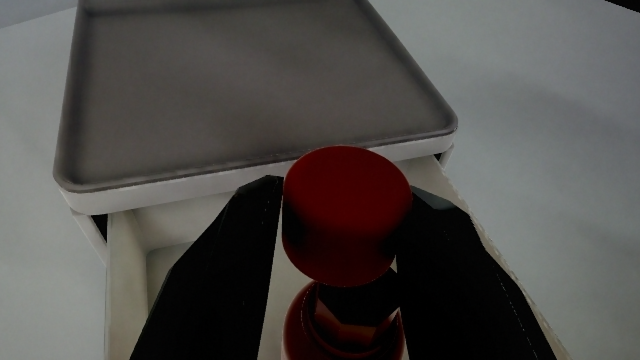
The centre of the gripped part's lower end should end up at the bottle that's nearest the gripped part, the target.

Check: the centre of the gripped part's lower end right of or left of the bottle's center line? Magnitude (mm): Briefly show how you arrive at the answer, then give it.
Lower end at (339, 237), bottle at (359, 285)
Gap along the axis ≈ 16.8 mm
Pushed straight on, it lands at (332, 268)
Its miss has a component of 30.4 px left
Scale that way ≈ 3.45 px/mm
Offset = 30.4 / 3.45 = 8.8 mm
Answer: 8.8 mm left
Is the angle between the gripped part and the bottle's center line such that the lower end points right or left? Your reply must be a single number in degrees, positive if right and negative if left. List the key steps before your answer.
Lower end at (339, 237)
20 mm back along its center line: (349, 183)
If it were straight, that would be at (349, 188)
The difference has a component of 1.6 px left
At about 4.38 px/mm, that's 1.6 / 4.38 = 0.4 mm
Its tail end leans asin(0.4 / 20) = 1° that way, so its lower end points right
Answer: 1
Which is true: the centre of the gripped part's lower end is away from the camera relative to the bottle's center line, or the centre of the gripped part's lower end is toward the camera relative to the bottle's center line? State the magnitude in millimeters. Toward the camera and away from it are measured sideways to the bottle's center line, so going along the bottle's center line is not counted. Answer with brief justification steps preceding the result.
Lower end at (339, 237), bottle at (359, 285)
Gap along the axis ≈ 16.8 mm
Pushed straight on, it lands at (332, 268)
Its miss has a component of 8.3 px away from the camera
Scale that way ≈ 3.06 px/mm
Offset = 8.3 / 3.06 = 2.7 mm
Answer: 2.7 mm away
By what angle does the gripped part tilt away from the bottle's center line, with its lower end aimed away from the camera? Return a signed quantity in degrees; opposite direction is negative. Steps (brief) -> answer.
If it were straight, the gripped part would be seen about 34° from end-on
It's seen about 39° from end-on
Its tail end leans 39 - 34 = 5° away from the camera, so its lower end points toward the camera
Answer: -5
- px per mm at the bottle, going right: 3.5
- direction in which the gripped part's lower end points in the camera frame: [-0.08, 0.72, 0.69]
